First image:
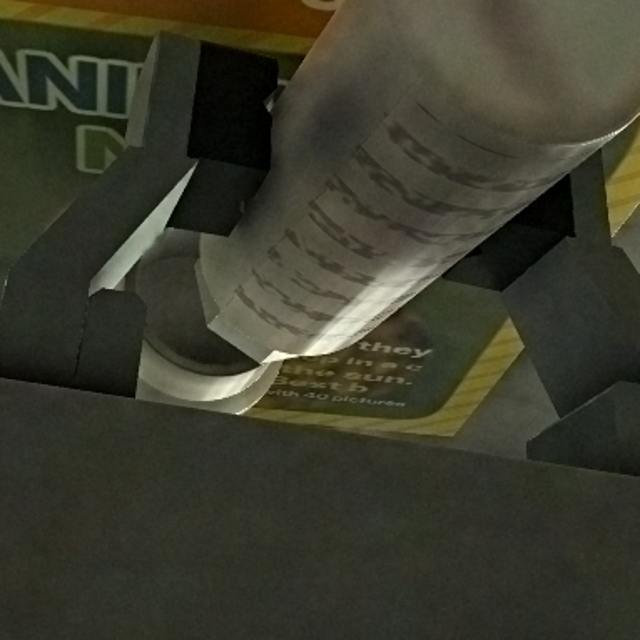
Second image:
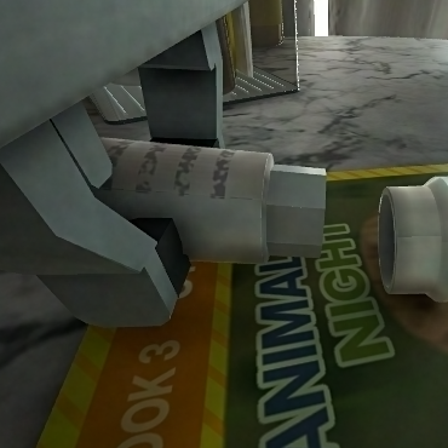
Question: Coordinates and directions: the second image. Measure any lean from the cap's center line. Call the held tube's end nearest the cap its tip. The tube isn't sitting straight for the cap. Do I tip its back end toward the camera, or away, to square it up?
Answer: Away
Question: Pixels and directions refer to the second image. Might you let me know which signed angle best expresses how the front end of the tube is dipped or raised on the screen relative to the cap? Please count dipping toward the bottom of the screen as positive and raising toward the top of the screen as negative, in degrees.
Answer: +4.8°
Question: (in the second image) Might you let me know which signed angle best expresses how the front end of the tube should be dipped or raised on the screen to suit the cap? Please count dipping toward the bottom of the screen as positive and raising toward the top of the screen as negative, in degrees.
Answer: -4.8°
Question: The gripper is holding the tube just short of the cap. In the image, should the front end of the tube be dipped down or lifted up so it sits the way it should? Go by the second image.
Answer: up
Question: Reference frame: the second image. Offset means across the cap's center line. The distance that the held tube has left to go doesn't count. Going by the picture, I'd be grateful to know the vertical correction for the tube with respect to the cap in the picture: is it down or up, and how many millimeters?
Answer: Down, 7.7 mm
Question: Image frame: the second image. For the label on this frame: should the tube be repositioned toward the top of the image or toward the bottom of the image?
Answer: Bottom
